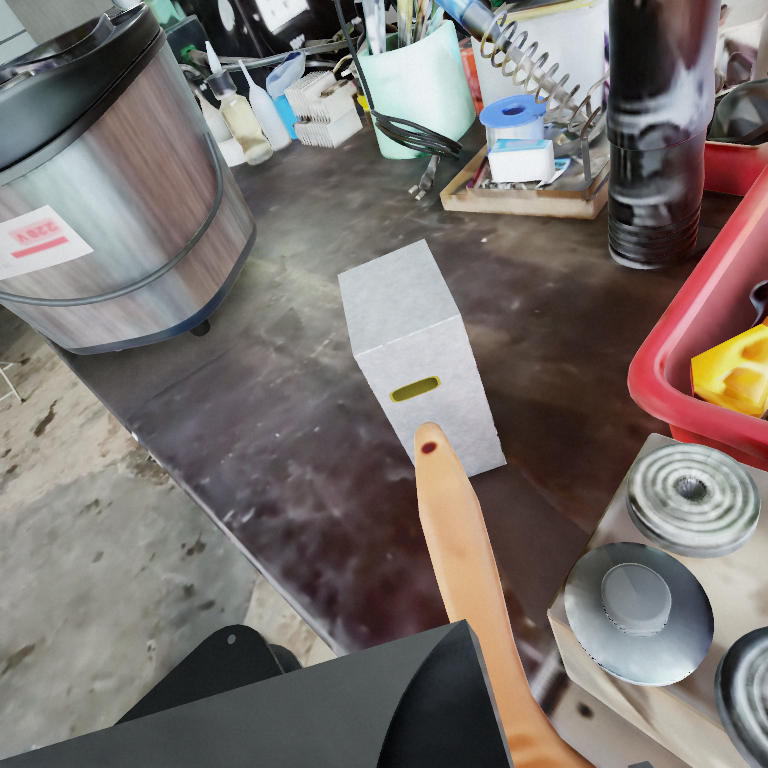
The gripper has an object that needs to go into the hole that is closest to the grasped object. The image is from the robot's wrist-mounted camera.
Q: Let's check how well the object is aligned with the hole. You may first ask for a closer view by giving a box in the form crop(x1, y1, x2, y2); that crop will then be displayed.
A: crop(350, 360, 640, 650)
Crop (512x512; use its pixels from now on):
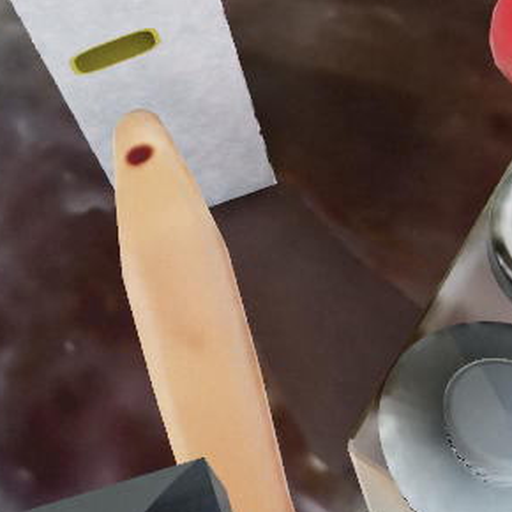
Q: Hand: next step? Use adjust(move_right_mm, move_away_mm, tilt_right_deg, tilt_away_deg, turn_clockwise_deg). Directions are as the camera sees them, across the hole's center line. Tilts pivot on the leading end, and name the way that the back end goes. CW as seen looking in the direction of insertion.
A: adjust(0.1, -2.9, 1, 8, 0)
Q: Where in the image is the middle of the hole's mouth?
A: [114, 51]
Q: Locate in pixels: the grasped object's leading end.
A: [134, 114]
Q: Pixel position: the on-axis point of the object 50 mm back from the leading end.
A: [180, 284]
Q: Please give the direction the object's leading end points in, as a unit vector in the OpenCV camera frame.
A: [-0.11, -0.58, 0.80]
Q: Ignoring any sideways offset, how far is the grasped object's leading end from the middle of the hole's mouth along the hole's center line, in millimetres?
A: 18.9 mm
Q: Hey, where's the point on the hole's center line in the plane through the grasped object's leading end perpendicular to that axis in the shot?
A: [132, 107]
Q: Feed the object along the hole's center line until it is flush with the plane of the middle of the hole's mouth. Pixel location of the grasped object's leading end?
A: [117, 59]
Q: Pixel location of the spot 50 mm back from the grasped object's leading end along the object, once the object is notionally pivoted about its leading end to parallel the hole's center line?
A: [192, 302]
